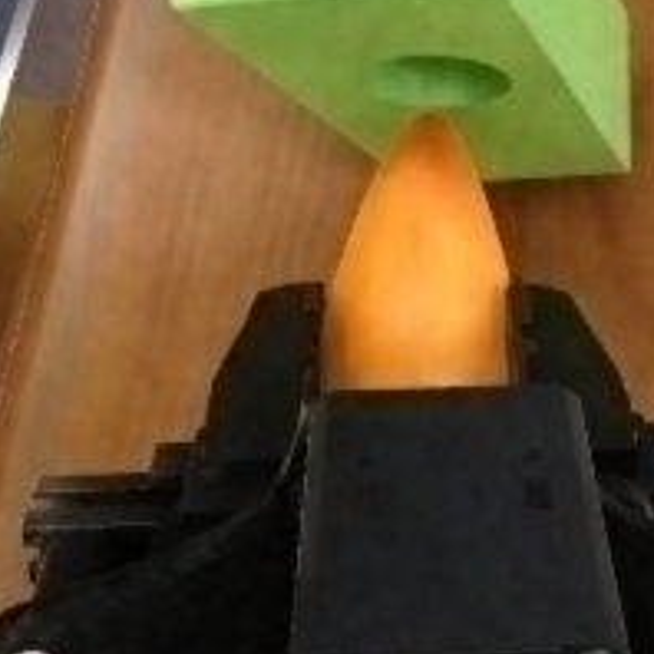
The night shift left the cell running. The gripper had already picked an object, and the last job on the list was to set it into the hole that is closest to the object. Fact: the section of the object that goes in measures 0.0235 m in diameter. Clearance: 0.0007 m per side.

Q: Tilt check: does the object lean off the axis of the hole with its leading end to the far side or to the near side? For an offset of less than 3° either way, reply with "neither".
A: neither
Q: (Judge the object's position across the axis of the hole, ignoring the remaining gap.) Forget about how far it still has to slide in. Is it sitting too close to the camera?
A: No
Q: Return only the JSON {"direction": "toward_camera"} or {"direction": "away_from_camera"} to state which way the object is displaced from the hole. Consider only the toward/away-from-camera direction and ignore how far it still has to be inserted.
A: {"direction": "away_from_camera"}
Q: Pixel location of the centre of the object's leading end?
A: (430, 112)
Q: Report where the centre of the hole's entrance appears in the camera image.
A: (434, 82)
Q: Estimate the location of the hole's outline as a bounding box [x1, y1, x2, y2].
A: [355, 55, 512, 106]
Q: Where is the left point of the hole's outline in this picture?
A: (355, 80)
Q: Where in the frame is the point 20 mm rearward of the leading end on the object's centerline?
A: (425, 231)
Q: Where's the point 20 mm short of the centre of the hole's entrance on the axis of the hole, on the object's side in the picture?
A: (430, 203)
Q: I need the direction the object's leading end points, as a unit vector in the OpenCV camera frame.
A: [0.02, -0.96, 0.27]
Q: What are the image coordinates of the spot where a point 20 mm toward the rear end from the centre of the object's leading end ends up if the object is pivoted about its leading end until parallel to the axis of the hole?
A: (426, 231)
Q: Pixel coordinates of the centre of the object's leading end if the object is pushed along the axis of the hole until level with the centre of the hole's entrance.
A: (430, 97)
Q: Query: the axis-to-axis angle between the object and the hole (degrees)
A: 1
